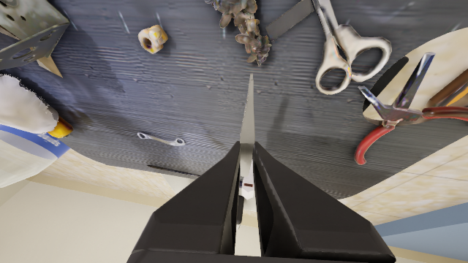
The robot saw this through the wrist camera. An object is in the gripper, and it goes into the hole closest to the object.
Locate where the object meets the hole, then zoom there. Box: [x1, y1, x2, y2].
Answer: [180, 110, 280, 210]
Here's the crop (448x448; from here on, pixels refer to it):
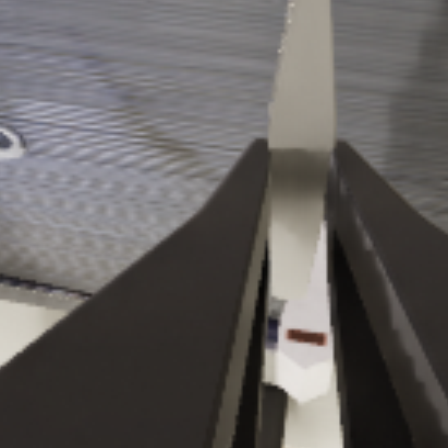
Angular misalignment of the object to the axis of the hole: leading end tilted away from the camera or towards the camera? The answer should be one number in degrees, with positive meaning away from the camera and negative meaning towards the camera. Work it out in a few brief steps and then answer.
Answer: If it were straight, the object would be seen about 26° from end-on
It's seen about 21° from end-on
Its tail end leans 26 - 21 = 5° towards the camera, so its leading end points away from the camera
Final answer: 5
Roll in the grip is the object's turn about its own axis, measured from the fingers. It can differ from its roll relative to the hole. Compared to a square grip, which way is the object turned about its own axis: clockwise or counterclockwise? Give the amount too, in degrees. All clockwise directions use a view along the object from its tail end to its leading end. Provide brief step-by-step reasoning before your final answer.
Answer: Across its leading end, its midline runs from (273, 295) to (305, 296)
Square in the fingers, that would run from (273, 295) to (305, 296)
So it's rolled about 0°
Final answer: 0°
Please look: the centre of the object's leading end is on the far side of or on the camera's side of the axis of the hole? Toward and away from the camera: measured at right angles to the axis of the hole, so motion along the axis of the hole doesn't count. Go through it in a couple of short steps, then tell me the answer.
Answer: Leading end at (289, 295), hole at (306, 337)
Gap along the axis ≈ 29.9 mm
Pushed straight in, it lands at (287, 345)
Its miss has a component of 10.7 px towards the camera
Scale that way ≈ 3.61 px/mm
Offset = 10.7 / 3.61 = 3.0 mm
Final answer: Camera's side
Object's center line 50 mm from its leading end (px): (296, 190)
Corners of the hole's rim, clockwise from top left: (289, 328), (325, 334), (324, 345), (288, 339)
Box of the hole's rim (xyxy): [288, 328, 325, 345]
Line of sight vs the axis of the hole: 23°
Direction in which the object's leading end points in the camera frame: [0.03, 0.62, 0.78]
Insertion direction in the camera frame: [0.04, 0.69, 0.72]
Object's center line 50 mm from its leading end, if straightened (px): (294, 169)
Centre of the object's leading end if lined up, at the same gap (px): (311, 286)
